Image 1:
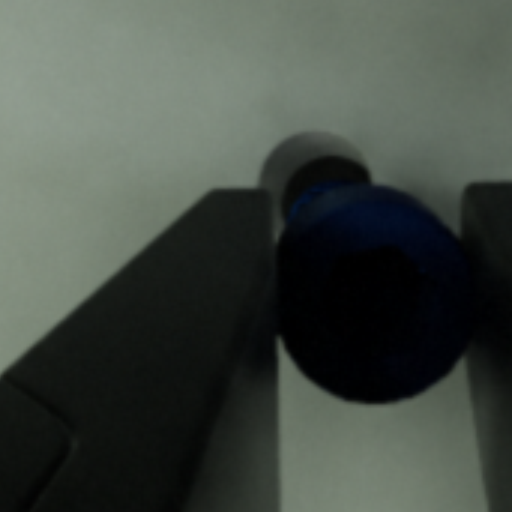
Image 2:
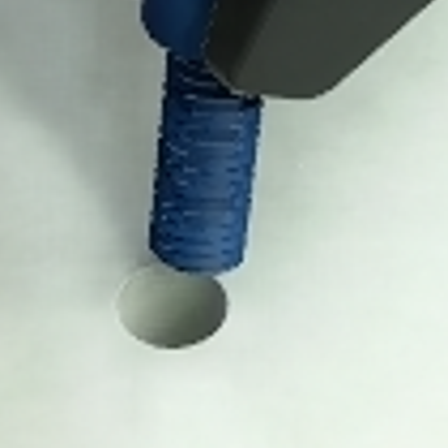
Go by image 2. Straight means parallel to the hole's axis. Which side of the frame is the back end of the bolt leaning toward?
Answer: Right
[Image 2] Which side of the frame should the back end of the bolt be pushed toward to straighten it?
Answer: Left
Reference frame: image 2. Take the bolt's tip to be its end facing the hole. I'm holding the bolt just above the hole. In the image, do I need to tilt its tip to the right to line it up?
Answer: Yes
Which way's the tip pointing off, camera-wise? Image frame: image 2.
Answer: Toward the camera.
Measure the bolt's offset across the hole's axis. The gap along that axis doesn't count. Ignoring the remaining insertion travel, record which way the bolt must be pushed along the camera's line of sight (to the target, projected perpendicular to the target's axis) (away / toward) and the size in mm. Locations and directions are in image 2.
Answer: Toward, 4 mm
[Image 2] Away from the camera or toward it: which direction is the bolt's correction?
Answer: Toward the camera.
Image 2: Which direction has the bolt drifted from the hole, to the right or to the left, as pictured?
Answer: It has drifted to the right.
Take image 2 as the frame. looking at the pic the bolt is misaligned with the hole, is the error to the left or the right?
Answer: to the right
